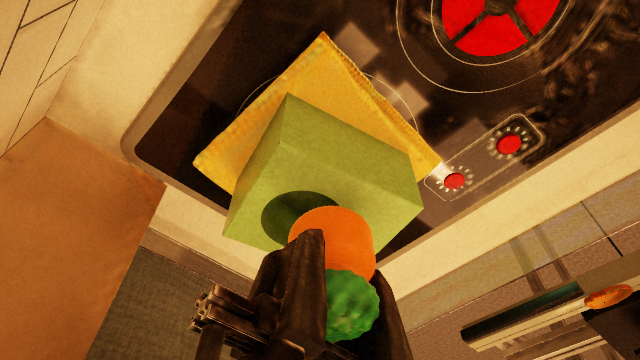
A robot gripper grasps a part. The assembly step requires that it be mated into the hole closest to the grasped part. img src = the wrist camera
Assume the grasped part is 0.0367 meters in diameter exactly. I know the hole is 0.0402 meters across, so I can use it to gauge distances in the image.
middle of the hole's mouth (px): (303, 222)
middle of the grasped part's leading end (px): (330, 231)
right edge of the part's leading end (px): (368, 232)
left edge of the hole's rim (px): (260, 221)
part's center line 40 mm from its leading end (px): (332, 312)
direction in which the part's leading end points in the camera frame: [0.00, -0.63, 0.78]
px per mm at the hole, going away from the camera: 1.5
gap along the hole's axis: 11.1 mm
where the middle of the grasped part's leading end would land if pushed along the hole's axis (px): (330, 214)
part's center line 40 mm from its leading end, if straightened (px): (331, 313)

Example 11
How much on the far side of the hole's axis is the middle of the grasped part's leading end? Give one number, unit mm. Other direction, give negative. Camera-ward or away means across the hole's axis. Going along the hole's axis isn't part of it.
-5.9

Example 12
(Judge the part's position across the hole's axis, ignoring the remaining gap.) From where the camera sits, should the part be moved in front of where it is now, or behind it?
behind

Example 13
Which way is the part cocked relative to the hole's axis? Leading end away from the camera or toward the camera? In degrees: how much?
away, 1°
